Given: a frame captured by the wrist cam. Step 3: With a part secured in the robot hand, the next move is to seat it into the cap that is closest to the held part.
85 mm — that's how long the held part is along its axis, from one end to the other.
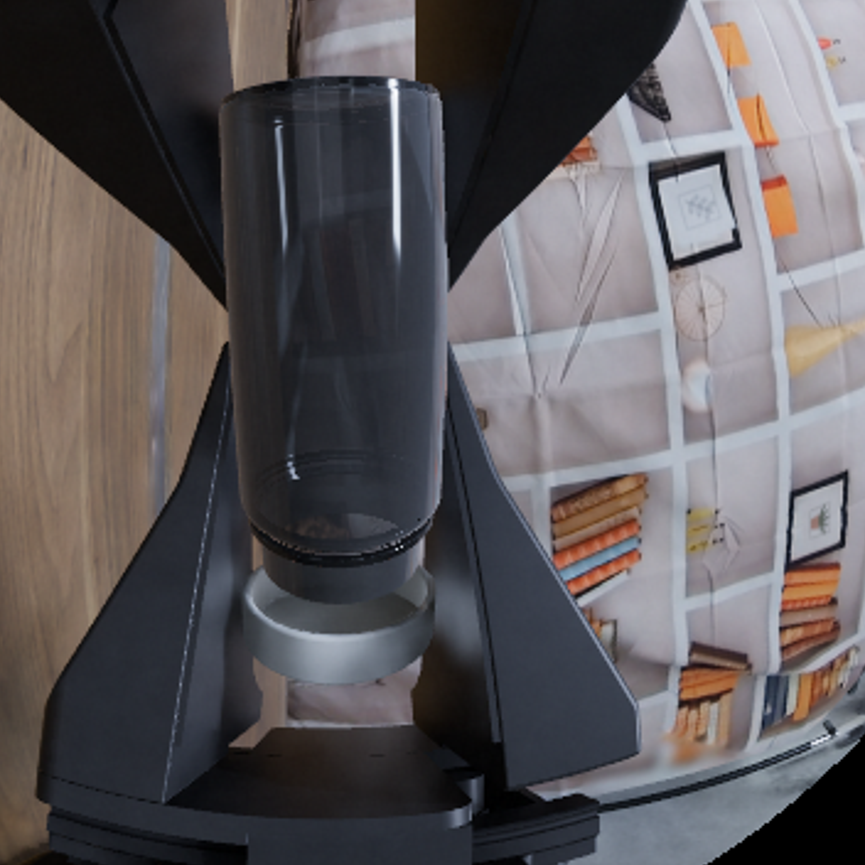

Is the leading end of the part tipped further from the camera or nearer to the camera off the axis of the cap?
Further

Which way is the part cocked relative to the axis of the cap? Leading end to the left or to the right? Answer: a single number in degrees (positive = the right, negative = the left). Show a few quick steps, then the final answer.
Leading end at (340, 554)
50 mm back along its center line: (337, 309)
If it were straight, that would be at (337, 303)
The difference has a component of 0.1 px to the left
At about 5.74 px/mm, that's 0.1 / 5.74 = 0.0 mm
Its tail end leans asin(0.0 / 50) = 0° that way
Answer: 0

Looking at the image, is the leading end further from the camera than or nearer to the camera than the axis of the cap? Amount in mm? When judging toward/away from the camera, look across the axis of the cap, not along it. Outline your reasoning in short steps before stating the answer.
Leading end at (340, 554), cap at (338, 585)
Gap along the axis ≈ 3.7 mm
Pushed straight in, it lands at (340, 569)
Its miss has a component of 16.2 px further from the camera
Scale that way ≈ 2.43 px/mm
Offset = 16.2 / 2.43 = 6.7 mm
Answer: 6.7 mm further

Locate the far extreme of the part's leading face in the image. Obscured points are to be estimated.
(340, 513)

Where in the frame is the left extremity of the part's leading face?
(262, 553)

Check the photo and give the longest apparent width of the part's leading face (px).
157

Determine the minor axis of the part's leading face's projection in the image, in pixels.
90

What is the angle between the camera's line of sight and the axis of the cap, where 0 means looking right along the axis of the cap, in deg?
59

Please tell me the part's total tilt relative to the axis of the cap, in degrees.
11
